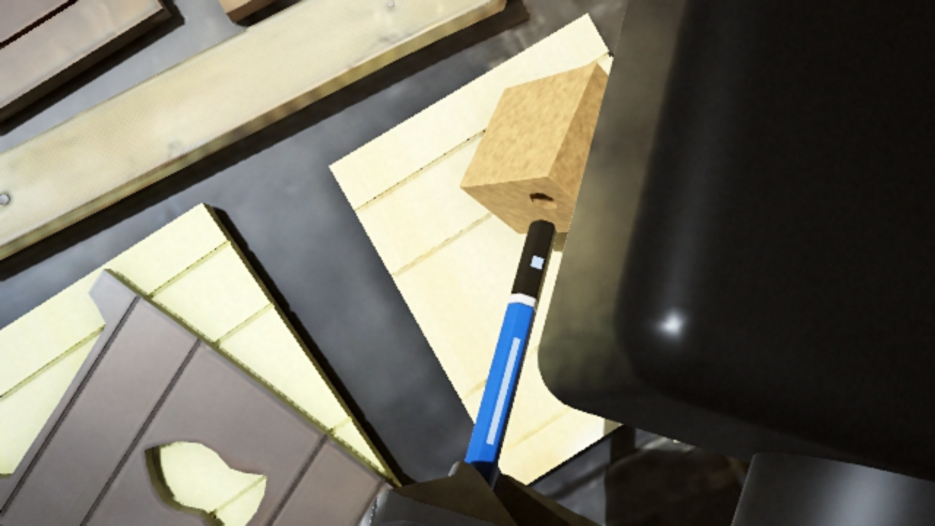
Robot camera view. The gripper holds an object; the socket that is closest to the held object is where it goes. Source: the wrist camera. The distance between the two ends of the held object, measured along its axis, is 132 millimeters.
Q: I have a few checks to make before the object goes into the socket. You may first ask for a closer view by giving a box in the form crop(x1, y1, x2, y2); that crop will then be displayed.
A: crop(440, 170, 610, 340)
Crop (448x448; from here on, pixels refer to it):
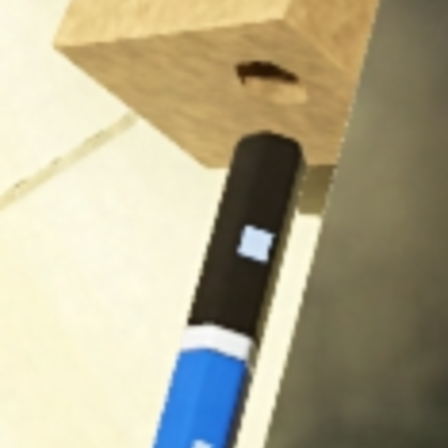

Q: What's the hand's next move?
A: Tilt the object's back end 7° left and 4° to the far side, pivoting on its leading end. Shift the object 2.8 mm left and 6.5 mm to the far side. Then guide it straight in.
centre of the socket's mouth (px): [271, 82]
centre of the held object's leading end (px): [275, 140]
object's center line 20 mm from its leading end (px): [229, 313]
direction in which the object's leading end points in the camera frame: [0.27, -0.89, 0.36]
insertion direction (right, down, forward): [0.39, -0.87, 0.29]
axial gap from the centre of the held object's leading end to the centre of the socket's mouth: 8.9 mm
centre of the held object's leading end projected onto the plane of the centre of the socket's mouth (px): [305, 69]
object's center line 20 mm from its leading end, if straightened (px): [204, 308]
